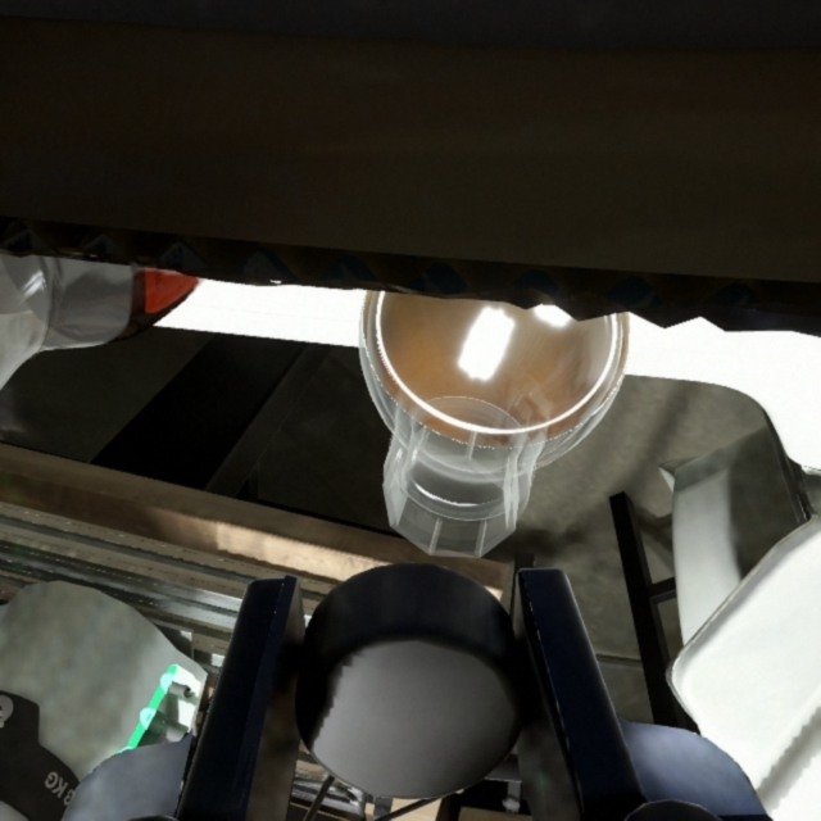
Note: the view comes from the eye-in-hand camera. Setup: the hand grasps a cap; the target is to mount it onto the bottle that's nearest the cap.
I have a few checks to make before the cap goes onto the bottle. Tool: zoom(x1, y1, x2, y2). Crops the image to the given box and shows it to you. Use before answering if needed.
zoom(290, 330, 780, 820)
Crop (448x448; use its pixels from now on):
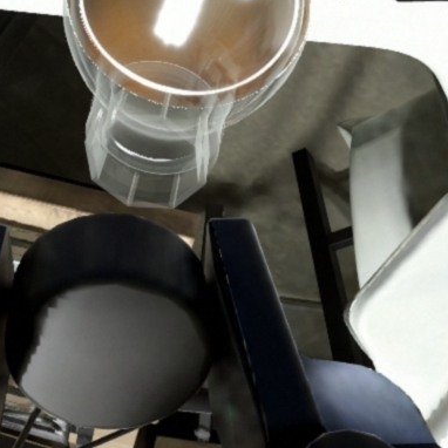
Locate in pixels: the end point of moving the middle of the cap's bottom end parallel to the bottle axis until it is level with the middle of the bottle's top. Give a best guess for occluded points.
(142, 161)
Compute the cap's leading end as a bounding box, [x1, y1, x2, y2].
[13, 211, 206, 364]
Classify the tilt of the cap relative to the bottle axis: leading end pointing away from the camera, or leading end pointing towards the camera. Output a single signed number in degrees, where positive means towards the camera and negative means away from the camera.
-11
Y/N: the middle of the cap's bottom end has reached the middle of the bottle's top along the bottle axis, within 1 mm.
no
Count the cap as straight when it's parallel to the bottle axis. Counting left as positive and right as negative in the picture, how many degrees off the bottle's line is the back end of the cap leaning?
-10°
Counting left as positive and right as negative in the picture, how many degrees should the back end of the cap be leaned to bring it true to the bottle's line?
10°
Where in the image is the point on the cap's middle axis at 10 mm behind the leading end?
(109, 341)
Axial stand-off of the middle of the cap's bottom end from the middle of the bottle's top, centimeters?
3.18 cm
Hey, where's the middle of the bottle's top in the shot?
(144, 163)
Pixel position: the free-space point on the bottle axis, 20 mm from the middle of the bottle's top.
(125, 238)
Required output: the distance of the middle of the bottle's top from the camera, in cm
13.1 cm
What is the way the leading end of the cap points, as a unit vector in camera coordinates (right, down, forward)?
[0.00, -0.40, 0.92]
